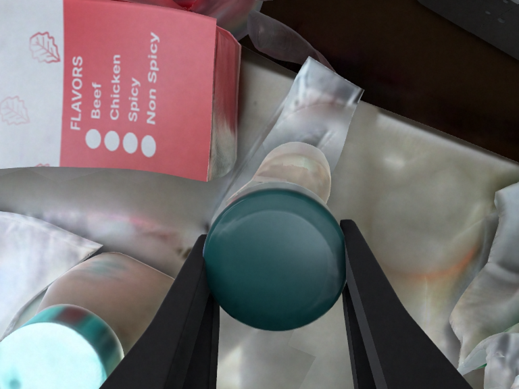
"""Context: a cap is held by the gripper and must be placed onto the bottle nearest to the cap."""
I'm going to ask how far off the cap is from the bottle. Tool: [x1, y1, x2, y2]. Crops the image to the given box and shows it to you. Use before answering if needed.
[160, 159, 390, 389]
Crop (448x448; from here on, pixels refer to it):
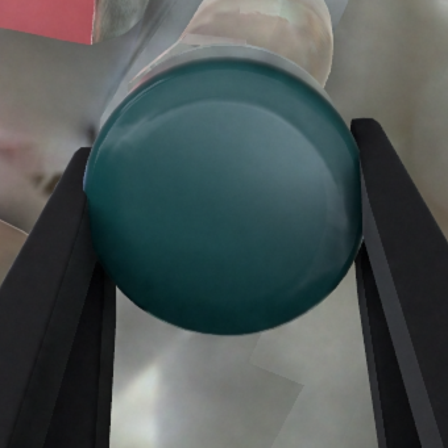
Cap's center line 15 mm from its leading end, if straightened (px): [223, 189]

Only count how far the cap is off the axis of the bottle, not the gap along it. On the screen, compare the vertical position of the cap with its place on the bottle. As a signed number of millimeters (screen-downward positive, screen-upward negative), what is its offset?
+0.6 mm

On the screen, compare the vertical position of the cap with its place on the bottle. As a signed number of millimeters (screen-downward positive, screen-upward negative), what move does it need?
-0.6 mm
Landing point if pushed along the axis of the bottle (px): [233, 129]
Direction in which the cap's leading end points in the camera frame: [0.06, -0.13, 0.99]

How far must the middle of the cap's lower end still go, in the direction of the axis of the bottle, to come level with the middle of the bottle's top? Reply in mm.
Can't tell exactly when looking along the axis: roughly 16 to 32 mm. A look from the side would settle it.
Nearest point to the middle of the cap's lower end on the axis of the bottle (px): [192, 157]
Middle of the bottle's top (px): [203, 125]
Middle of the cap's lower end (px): [227, 162]

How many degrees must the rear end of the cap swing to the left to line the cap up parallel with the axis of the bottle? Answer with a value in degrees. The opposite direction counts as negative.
1
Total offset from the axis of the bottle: 5.2 mm
